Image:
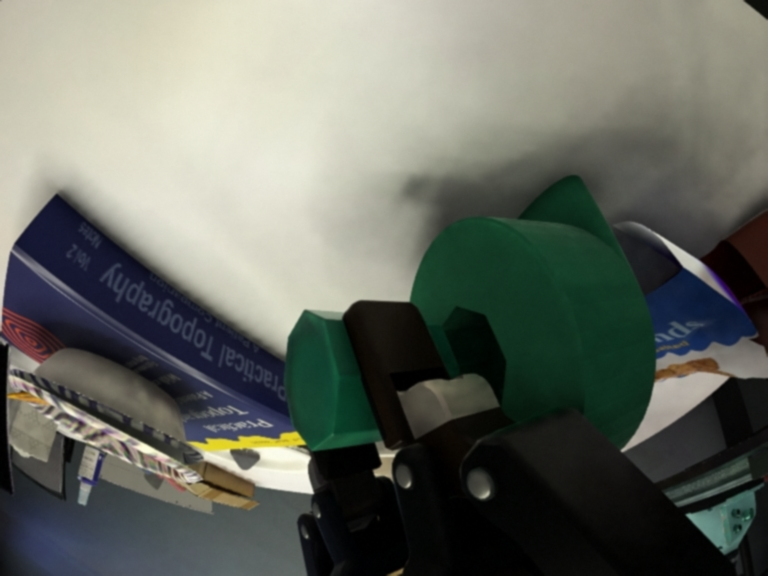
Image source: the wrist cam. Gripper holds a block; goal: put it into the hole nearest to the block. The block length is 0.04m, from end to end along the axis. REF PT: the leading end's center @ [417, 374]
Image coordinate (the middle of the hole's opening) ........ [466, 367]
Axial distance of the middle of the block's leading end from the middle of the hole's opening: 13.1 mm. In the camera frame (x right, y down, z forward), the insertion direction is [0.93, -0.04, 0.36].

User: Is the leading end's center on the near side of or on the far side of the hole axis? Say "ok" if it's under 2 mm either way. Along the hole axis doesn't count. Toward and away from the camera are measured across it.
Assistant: far side
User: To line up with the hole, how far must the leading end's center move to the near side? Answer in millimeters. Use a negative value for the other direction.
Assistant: 10.2
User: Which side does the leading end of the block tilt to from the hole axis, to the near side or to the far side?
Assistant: far side
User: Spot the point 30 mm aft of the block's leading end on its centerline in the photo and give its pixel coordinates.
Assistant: [335, 378]
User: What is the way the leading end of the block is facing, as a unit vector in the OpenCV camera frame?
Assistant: [0.83, 0.10, 0.55]
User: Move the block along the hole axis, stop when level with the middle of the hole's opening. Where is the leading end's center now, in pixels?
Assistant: [451, 369]
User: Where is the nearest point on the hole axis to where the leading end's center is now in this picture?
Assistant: [431, 373]
